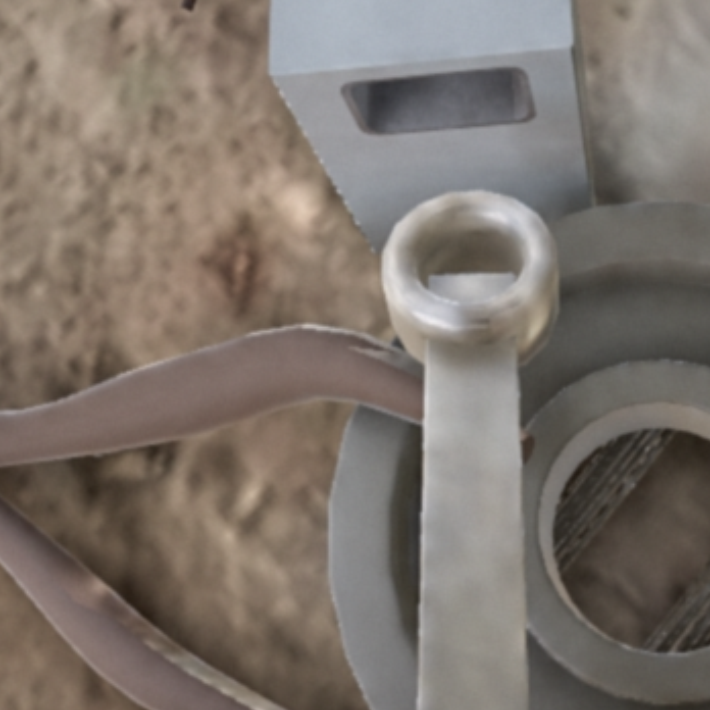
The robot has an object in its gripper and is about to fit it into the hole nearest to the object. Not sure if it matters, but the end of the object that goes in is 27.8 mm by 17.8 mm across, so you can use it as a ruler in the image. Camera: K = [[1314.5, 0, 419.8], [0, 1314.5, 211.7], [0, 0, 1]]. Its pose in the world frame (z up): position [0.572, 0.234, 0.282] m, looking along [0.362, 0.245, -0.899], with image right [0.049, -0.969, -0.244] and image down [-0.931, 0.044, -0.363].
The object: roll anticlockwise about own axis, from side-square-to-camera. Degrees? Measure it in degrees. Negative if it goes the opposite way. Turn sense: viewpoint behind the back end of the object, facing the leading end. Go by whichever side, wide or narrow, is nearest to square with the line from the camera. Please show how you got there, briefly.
Across its leading end, its midline runs from (433, 218) to (506, 214)
Square to the camera, that would run from (433, 217) to (506, 215)
So it's rolled about 2° anticlockwise
Answer: +2
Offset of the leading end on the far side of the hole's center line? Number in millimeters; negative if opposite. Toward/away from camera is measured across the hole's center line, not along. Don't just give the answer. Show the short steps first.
Leading end at (469, 216), hole at (440, 102)
Gap along the axis ≈ 24.4 mm
Pushed straight in, it lands at (465, 86)
Its miss has a component of 15.2 px nearer to the camera
Scale that way ≈ 2.6 px/mm
Offset = 15.2 / 2.6 = 5.8 mm
Answer: -5.8
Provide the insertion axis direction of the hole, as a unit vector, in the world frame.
[1.00, 0.07, 0.00]
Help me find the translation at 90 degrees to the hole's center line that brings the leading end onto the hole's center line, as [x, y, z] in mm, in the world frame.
[-0.4, 5.7, -4.8]
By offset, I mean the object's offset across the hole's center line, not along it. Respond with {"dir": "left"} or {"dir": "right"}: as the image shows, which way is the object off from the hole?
{"dir": "right"}
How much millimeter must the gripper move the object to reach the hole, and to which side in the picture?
4.6 mm to the left
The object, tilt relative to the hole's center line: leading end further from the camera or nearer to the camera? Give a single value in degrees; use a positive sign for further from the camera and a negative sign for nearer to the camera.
+17
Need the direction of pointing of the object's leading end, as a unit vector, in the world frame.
[0.95, 0.12, -0.28]
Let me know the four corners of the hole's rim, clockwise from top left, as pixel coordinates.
(345, 84), (518, 68), (528, 119), (369, 134)
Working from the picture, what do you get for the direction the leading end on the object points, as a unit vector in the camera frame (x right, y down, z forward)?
[0.00, -0.78, 0.63]
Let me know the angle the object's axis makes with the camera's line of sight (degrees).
51°
